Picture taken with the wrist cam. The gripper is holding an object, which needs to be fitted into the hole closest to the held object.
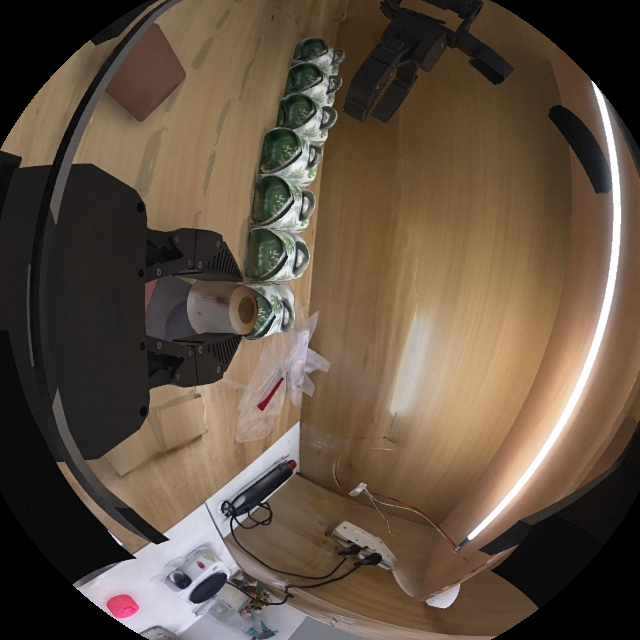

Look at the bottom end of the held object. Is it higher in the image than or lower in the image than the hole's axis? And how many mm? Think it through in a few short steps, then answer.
Leading end at (208, 306), hole at (189, 327)
Gap along the axis ≈ 21.4 mm
Pushed straight in, it lands at (195, 301)
Its miss has a component of 26.2 px up in the image
Scale that way ≈ 1.06 px/mm
Offset = 26.2 / 1.06 = 24.7 mm
Answer: Higher, 24.7 mm
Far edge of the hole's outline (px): (209, 334)
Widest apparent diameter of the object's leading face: 60 px
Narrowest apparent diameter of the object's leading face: 41 px
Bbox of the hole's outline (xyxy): [164, 298, 211, 355]
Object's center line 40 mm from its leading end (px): (243, 305)
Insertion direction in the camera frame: [-0.87, -0.22, 0.44]
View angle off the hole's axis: 36 deg
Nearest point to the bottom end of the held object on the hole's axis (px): (202, 333)
